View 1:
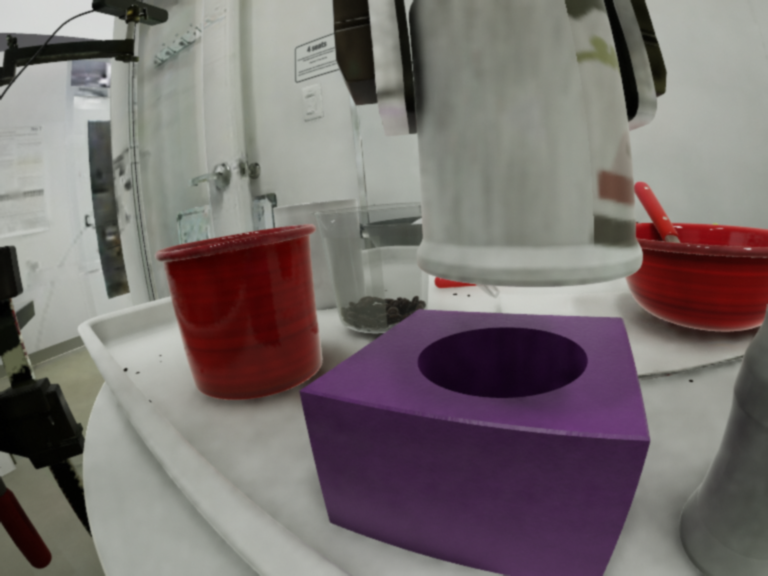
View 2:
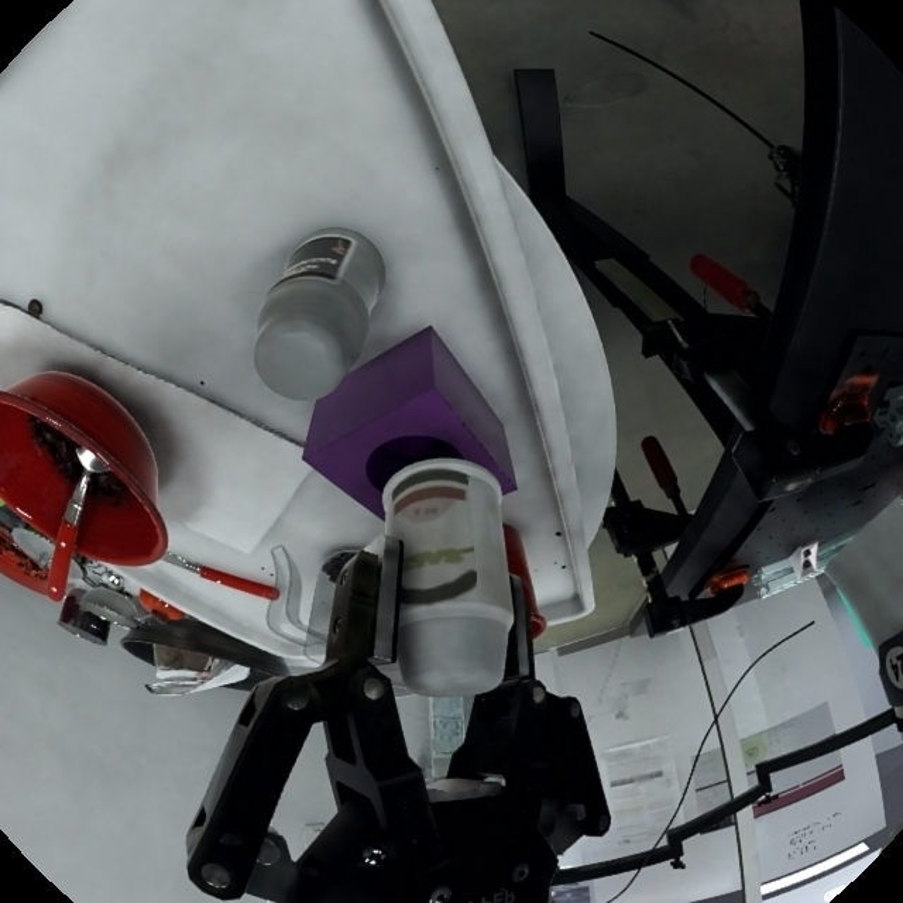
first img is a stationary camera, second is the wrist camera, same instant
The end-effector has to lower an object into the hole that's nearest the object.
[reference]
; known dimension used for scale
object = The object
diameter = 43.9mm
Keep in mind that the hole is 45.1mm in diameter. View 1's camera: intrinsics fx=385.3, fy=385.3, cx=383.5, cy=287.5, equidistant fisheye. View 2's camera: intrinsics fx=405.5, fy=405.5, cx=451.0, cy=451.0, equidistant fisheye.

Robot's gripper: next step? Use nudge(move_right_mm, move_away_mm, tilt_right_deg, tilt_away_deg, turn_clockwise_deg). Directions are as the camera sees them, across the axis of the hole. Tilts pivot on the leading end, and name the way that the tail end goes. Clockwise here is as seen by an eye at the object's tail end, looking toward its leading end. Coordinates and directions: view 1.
nudge(-6.3, 19.4, -1, 0, 0)
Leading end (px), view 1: (529, 262)
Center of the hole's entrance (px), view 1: (502, 355)
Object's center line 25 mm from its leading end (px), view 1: (523, 132)
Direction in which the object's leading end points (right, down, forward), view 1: [0.08, 0.97, 0.22]
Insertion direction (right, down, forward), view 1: [0.10, 0.97, 0.21]
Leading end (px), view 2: (442, 496)
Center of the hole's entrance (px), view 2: (415, 471)
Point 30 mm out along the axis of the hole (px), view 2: (416, 527)
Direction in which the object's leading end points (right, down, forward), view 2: [-0.06, -0.72, 0.69]
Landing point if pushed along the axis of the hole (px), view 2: (438, 442)
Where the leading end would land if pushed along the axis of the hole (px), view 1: (527, 391)

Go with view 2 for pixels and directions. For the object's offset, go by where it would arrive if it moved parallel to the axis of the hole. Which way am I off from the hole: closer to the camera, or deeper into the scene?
Closer to the camera.

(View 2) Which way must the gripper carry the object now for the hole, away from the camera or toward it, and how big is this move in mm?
Away from the camera, 17.6 mm.
